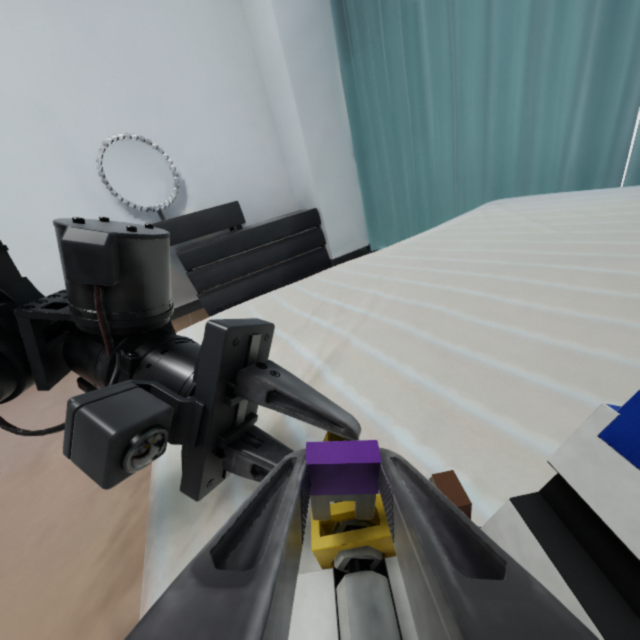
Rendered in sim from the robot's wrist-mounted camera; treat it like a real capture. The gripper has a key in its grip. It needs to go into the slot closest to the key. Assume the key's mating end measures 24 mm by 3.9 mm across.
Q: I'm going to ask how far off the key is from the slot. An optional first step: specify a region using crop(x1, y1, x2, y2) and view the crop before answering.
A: crop(280, 430, 430, 580)
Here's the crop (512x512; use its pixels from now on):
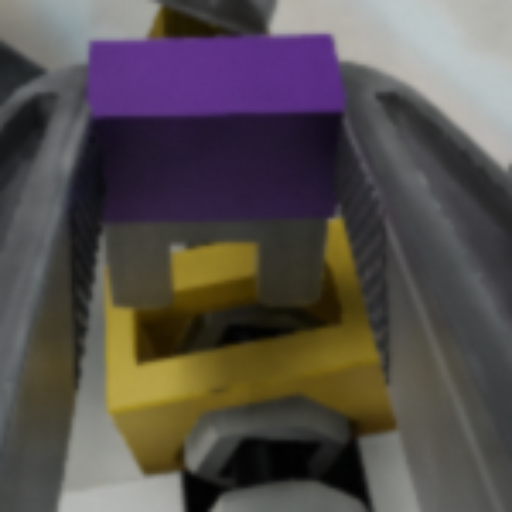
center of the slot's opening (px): (234, 311)
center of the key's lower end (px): (214, 298)
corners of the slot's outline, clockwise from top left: (133, 301), (329, 261), (343, 323), (136, 364)
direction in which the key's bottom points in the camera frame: [0.04, 0.88, 0.47]
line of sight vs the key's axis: 23 degrees
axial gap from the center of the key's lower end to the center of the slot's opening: 3.2 mm
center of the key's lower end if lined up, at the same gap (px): (229, 298)
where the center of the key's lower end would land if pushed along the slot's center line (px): (219, 312)
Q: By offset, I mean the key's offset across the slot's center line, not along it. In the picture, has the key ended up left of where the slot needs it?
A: Yes
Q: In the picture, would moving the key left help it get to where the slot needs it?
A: No
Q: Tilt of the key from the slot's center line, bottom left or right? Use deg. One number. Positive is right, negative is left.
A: -10
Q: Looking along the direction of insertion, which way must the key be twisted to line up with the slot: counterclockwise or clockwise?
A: counterclockwise
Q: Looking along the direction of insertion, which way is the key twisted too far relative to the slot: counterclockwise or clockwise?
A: clockwise
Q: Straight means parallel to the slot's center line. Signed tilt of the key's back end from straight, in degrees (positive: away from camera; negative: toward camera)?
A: -5°
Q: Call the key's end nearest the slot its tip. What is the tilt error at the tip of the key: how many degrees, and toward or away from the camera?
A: 5° away from the camera
